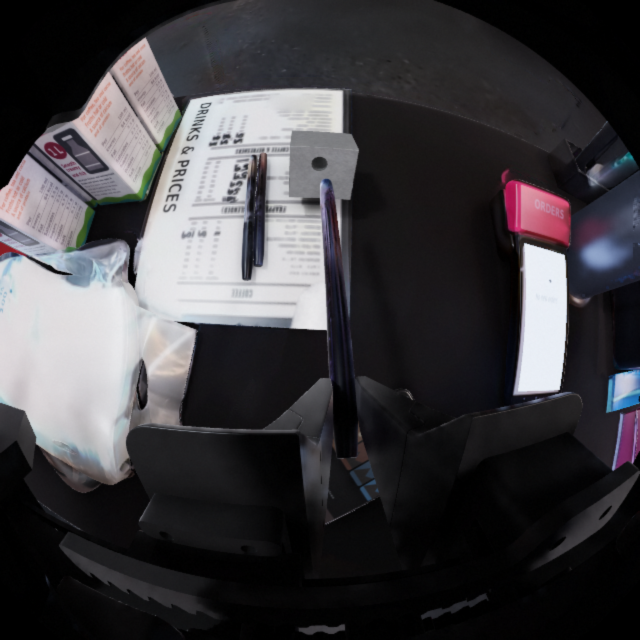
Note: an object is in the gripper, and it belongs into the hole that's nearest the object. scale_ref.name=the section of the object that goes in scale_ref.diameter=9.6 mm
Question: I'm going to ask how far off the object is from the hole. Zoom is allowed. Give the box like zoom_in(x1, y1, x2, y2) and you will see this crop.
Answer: zoom_in(270, 130, 370, 230)
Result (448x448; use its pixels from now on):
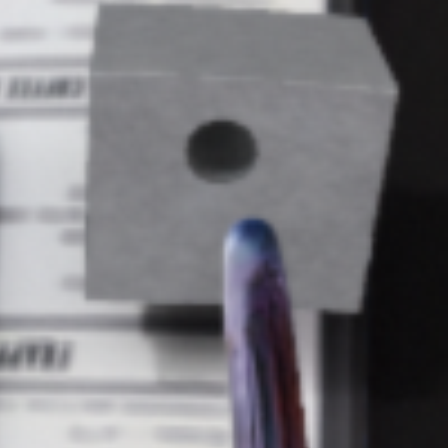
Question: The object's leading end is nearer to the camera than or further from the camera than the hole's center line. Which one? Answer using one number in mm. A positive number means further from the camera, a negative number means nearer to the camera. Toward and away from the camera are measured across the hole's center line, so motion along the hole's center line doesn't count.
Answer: -0.6
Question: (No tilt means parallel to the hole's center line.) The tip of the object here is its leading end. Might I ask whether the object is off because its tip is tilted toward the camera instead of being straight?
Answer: Yes
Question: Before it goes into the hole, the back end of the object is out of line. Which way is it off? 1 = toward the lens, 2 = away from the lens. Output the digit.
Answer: 2
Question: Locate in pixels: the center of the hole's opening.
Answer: (221, 152)
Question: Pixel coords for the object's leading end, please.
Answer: (251, 237)
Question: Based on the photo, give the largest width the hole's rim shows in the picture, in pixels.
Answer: 74 px
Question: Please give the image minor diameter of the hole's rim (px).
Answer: 64 px
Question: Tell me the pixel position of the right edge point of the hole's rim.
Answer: (258, 147)
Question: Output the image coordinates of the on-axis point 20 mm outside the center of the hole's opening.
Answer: (227, 200)
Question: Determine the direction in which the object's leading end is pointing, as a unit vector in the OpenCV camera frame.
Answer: [-0.04, -0.87, 0.49]
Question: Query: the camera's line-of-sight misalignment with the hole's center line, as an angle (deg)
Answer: 24°
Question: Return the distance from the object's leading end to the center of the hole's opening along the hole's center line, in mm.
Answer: 35.1 mm
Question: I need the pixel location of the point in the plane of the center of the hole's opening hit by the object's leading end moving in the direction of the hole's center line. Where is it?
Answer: (238, 147)
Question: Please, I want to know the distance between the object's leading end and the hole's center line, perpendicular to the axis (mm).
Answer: 3.0 mm
